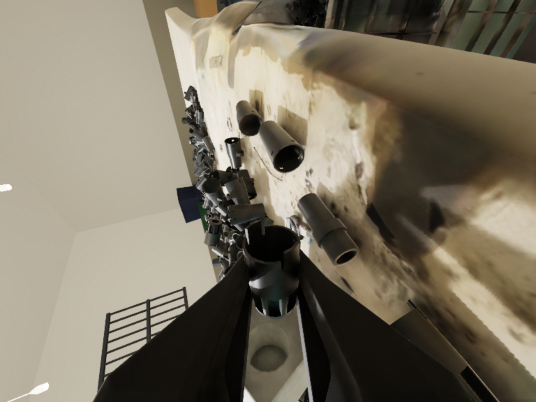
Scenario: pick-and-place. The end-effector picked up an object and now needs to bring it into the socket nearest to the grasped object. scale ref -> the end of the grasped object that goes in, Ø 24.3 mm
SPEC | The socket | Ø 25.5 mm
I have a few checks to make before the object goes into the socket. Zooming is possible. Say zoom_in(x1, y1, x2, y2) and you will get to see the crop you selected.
zoom_in(150, 172, 380, 402)
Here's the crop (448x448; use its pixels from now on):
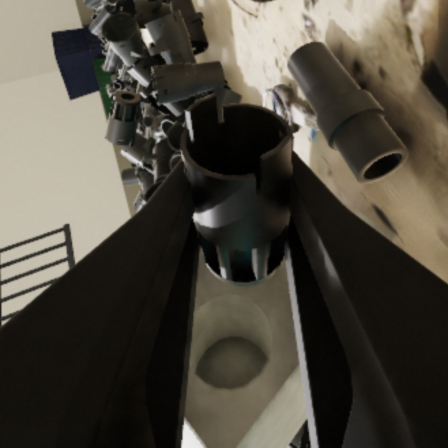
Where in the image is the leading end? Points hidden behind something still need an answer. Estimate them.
(243, 248)
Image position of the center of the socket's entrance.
(228, 337)
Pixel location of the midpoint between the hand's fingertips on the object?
(240, 167)
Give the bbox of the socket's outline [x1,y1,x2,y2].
[185, 294, 271, 389]
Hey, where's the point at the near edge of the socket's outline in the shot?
(232, 389)
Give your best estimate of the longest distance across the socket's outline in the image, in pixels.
95
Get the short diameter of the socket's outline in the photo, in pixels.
87
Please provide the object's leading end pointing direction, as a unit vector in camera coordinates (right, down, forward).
[0.06, 0.86, 0.51]
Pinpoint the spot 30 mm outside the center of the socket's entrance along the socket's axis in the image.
(220, 276)
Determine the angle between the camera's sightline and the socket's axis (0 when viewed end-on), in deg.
26.1
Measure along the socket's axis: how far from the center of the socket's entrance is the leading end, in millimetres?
33 mm
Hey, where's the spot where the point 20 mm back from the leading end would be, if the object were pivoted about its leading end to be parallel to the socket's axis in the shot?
(240, 195)
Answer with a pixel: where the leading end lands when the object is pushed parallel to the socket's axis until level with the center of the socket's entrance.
(248, 316)
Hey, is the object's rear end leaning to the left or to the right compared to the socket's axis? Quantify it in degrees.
0.3 degrees right
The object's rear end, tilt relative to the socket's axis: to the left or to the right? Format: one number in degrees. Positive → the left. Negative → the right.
-0.3
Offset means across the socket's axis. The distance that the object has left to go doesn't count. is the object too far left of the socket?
no
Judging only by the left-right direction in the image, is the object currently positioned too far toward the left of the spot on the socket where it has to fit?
No
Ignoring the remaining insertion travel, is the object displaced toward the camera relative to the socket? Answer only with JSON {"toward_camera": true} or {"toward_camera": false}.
{"toward_camera": false}
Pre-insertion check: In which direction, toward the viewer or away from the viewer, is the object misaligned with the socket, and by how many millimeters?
Away from the viewer, 5 mm
